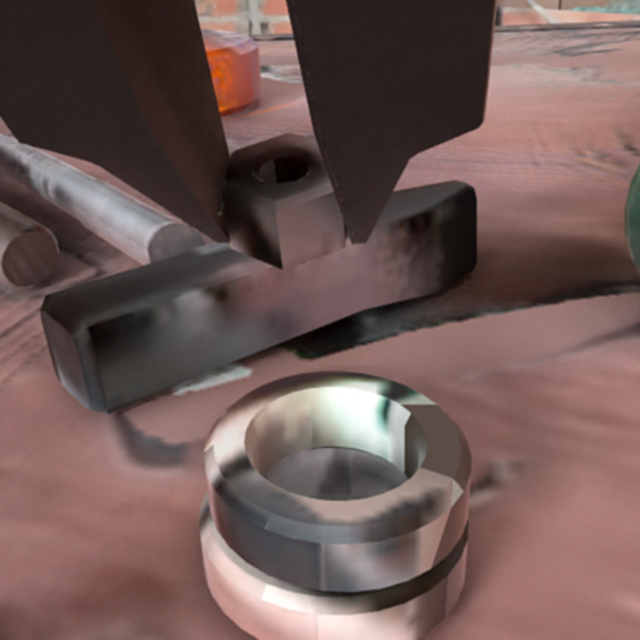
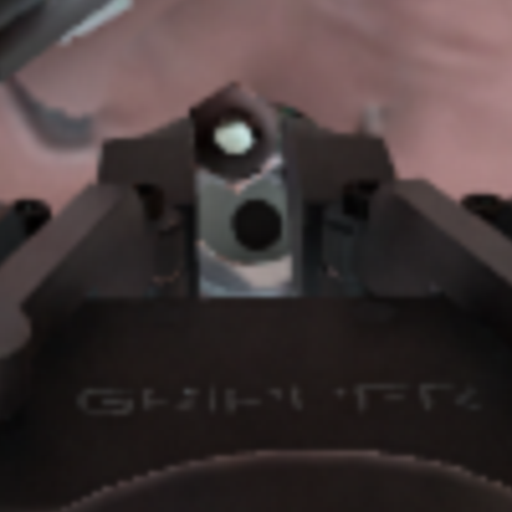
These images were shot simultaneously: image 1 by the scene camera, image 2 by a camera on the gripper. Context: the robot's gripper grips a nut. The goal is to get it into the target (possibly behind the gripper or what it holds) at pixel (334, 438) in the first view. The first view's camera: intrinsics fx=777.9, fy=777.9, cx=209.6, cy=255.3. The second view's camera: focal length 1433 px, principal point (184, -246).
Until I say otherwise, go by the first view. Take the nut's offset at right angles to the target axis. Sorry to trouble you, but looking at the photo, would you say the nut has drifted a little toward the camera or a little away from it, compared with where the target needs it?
toward

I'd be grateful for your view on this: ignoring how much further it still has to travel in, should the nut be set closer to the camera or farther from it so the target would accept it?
farther

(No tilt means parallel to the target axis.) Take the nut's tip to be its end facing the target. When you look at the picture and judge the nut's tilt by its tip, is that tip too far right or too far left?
The tip is too far right.

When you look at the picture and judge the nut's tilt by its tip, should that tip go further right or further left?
The tip should go further left.

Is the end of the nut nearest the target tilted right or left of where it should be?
right

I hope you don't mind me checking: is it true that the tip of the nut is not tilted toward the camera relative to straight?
Yes

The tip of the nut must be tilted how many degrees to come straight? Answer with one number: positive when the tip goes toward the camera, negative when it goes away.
+15°

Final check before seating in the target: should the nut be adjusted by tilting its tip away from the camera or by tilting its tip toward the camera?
It should be adjusted by tilting its tip 15° toward the camera.

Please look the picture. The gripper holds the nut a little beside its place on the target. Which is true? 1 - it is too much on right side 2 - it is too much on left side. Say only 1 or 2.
2

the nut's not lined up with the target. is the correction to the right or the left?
to the right

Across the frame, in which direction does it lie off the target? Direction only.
left
